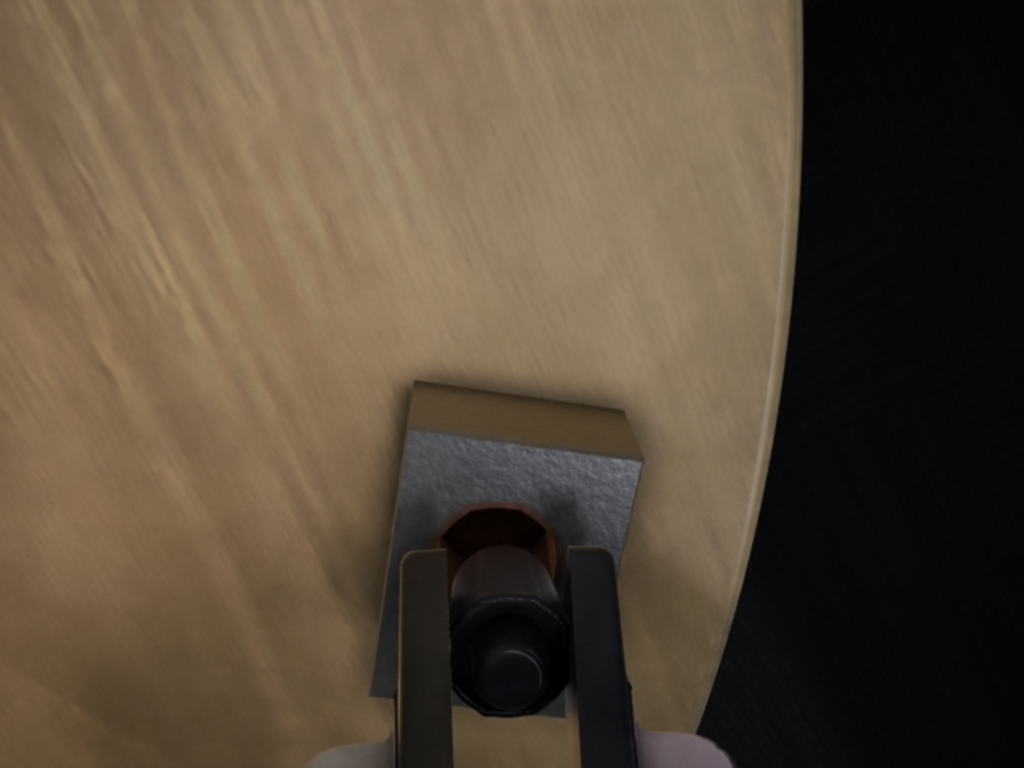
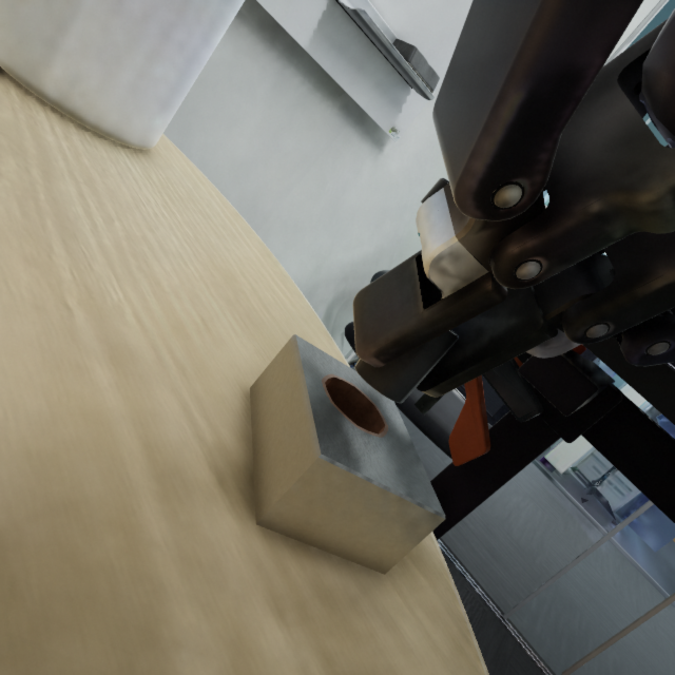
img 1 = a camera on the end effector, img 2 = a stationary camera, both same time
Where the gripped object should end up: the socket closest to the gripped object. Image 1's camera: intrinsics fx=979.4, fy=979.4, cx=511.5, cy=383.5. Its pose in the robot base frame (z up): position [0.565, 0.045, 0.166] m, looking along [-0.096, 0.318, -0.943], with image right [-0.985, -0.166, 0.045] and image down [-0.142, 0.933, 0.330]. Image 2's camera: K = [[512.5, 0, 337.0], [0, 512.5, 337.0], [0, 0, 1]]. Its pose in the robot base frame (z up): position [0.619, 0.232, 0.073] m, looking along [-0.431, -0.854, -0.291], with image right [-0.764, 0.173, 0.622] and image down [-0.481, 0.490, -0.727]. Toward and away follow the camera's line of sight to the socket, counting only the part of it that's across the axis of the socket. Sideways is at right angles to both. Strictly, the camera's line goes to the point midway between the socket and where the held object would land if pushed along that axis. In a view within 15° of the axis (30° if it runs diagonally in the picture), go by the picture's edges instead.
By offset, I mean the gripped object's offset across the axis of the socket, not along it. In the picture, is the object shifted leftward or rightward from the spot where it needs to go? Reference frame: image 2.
It's shifted rightward.
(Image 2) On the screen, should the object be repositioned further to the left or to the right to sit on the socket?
It should be repositioned further to the left.
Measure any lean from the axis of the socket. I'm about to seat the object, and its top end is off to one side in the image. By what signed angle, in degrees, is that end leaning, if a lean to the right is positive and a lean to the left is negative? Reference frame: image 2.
-5.2°
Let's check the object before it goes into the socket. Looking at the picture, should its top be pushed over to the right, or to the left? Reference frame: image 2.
Right
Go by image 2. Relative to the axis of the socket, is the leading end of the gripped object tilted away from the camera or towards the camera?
Towards
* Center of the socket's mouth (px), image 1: [495, 562]
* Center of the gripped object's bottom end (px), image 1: [501, 591]
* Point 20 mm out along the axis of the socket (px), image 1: [499, 631]
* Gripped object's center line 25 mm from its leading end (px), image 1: [510, 666]
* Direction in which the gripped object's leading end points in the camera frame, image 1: [-0.06, -0.19, 0.98]
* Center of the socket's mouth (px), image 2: [355, 404]
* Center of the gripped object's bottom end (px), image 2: [378, 384]
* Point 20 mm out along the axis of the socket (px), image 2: [404, 350]
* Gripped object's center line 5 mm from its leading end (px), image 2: [389, 369]
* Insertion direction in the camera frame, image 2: [-0.62, 0.73, 0.29]
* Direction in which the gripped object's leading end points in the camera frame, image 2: [-0.58, 0.80, 0.17]
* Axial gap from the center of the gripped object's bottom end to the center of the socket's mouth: 8.4 mm
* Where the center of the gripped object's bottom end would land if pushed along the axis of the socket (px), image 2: [358, 406]
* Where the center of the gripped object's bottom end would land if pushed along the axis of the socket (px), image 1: [500, 565]
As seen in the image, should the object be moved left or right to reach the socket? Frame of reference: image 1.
Left
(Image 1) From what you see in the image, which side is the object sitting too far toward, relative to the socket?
The right
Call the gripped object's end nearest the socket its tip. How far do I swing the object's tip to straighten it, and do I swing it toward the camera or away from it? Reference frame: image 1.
8.3°, toward the camera
